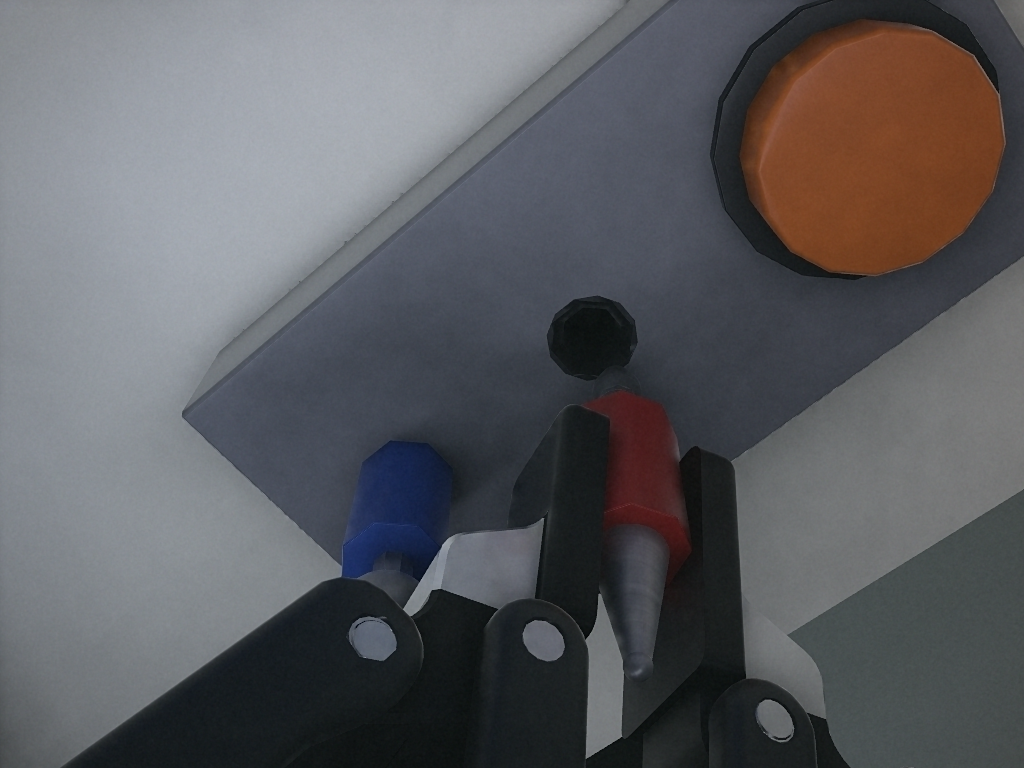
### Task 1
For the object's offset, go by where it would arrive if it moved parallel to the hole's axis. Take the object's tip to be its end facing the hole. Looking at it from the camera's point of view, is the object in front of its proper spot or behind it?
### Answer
behind

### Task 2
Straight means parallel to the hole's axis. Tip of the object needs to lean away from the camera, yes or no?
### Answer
Yes

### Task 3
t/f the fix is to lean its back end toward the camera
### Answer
true

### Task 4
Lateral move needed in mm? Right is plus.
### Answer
-2.4 mm

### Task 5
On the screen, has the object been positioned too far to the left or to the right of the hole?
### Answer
It has been positioned too far to the right.

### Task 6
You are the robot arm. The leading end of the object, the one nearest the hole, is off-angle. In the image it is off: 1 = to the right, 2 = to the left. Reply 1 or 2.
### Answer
1

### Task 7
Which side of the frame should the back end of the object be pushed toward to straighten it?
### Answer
Right
